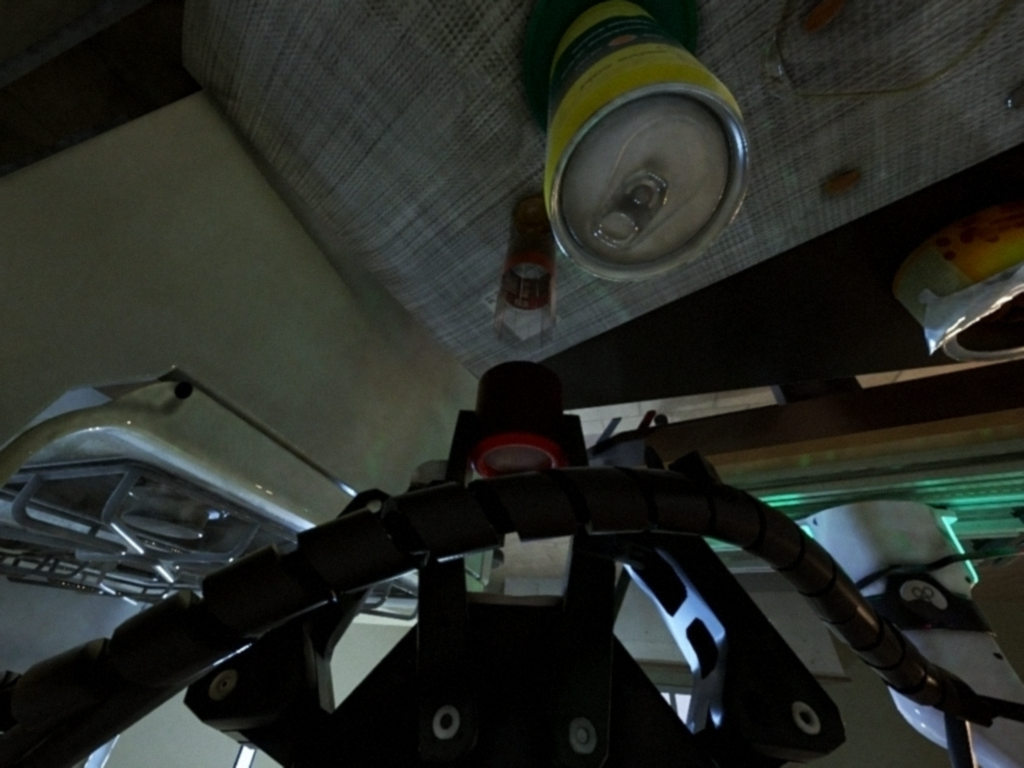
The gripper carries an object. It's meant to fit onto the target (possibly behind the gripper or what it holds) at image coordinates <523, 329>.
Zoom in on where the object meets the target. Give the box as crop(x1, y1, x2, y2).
crop(330, 250, 630, 550)
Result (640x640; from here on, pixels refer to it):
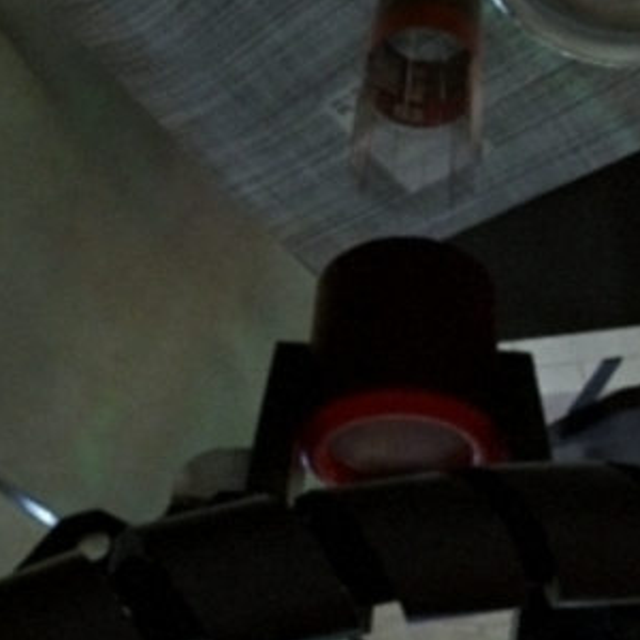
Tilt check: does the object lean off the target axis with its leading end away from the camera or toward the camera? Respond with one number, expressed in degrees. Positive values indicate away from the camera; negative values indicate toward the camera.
3
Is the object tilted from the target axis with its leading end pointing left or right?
Left
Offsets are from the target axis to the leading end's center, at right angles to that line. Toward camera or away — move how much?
2.3 mm toward the camera.
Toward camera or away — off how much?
2.3 mm away from the camera.
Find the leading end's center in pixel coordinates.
(405, 300)
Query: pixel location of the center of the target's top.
(413, 169)
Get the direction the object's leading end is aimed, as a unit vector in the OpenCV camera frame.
[0.02, -0.74, 0.67]
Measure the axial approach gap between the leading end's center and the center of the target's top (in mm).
38.3 mm
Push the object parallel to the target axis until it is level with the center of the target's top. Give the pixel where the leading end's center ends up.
(415, 176)
